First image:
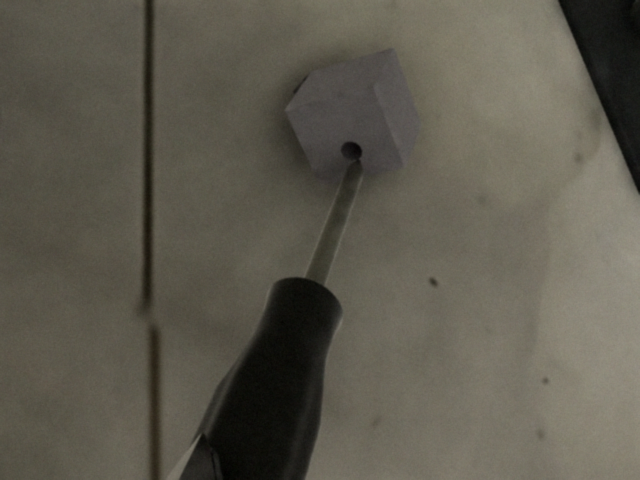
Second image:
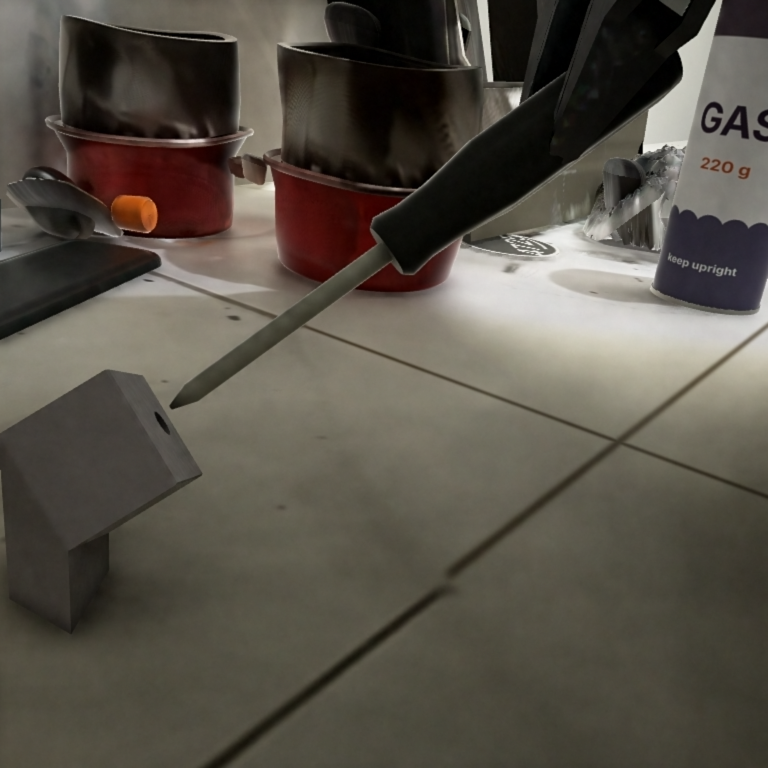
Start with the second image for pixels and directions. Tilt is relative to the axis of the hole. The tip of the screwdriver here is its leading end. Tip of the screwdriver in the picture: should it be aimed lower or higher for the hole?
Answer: higher
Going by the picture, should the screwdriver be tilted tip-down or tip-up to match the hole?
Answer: tip-up
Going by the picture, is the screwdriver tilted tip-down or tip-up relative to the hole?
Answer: tip-down
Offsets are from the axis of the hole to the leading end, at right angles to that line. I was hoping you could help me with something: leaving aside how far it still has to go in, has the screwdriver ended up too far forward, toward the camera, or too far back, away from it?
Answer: back
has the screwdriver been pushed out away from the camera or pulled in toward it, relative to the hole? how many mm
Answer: pushed out away from the camera, 2 mm
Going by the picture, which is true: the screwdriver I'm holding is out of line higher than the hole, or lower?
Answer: higher
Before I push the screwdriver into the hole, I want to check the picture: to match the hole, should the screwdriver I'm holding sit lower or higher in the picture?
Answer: lower
